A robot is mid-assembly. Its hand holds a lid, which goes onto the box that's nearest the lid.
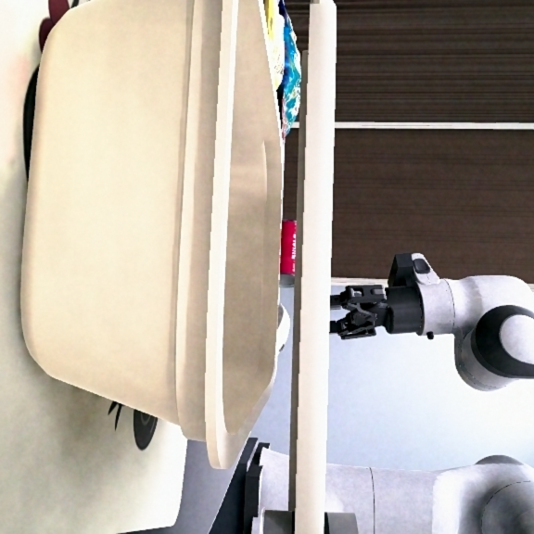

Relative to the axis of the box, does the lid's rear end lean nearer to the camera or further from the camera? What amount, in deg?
0.0°

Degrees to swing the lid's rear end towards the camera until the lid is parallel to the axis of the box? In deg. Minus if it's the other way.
0.0

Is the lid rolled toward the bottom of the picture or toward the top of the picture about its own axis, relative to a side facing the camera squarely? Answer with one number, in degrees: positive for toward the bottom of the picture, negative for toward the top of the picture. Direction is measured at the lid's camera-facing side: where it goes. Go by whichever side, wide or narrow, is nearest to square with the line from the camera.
-1.5

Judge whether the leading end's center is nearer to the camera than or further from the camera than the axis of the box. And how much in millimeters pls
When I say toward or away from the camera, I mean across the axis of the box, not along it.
Can't tell exactly from this view: somewhere between 2.0 mm nearer and 13.0 mm further. A closer look or another angle would help.

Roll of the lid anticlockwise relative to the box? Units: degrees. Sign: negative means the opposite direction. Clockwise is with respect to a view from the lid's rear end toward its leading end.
1.6

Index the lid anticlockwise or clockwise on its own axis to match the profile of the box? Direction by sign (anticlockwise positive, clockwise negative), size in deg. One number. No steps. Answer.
-1.6

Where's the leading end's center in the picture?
[301, 291]

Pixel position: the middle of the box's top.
[265, 235]

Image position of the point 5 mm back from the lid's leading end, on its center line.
[316, 292]

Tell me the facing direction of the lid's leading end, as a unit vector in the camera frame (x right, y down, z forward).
[-0.99, -0.03, 0.10]

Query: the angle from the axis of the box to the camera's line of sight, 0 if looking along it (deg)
85.2°

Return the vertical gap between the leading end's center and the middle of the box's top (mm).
12.8 mm

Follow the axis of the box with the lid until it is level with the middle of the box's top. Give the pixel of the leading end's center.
[264, 290]
